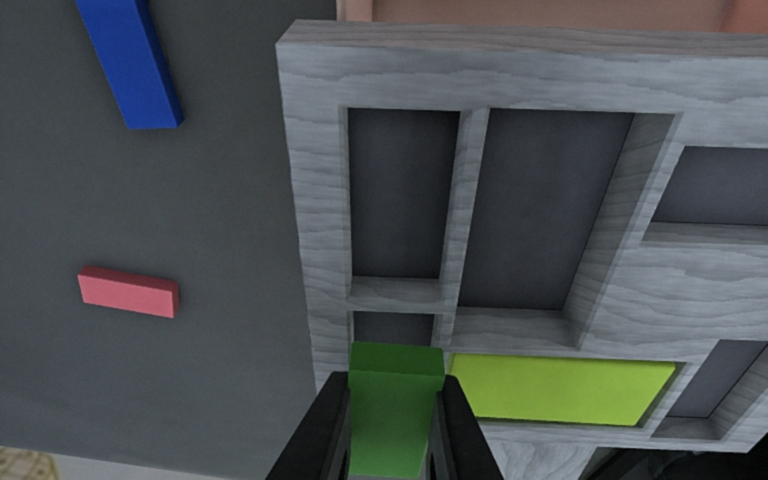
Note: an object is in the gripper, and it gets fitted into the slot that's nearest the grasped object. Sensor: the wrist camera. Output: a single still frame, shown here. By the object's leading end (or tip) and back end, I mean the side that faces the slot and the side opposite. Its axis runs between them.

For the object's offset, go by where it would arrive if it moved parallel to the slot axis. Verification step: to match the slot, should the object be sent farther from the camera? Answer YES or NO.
YES
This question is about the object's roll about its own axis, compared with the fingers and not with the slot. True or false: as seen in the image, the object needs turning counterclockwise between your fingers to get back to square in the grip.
True
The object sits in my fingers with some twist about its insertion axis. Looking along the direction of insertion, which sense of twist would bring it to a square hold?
Counterclockwise
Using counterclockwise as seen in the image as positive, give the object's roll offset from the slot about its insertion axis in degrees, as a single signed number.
-3
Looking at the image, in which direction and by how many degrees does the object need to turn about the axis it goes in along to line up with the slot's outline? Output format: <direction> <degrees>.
counterclockwise 3
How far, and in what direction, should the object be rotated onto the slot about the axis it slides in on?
3 degrees counterclockwise
